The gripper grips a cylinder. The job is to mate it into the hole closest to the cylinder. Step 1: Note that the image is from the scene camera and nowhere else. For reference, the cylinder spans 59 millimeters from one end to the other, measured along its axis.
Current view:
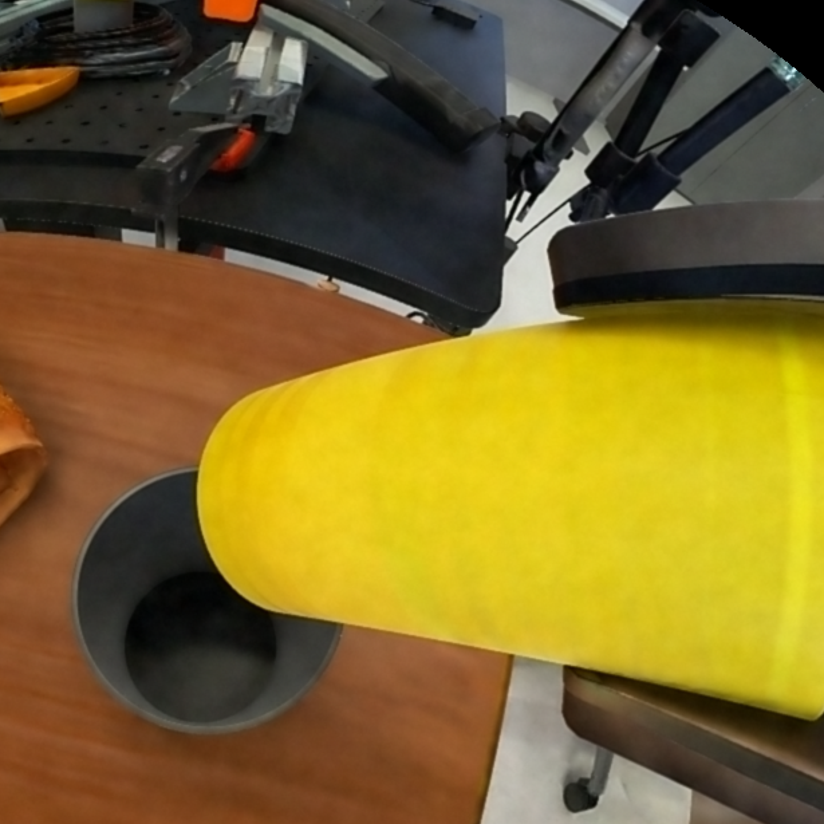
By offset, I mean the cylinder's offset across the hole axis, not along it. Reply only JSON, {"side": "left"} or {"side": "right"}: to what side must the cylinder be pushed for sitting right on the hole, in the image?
{"side": "left"}
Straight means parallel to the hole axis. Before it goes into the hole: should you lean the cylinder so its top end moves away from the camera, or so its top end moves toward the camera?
away
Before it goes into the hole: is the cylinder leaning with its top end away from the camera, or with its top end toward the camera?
toward
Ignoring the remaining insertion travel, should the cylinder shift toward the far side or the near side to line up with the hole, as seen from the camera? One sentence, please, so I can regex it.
It should shift toward the near side.
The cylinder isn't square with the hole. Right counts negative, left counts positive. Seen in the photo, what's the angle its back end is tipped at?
-34.2°
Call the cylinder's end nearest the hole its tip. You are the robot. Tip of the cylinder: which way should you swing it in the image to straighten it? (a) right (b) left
a
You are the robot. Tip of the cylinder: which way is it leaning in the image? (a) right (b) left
b
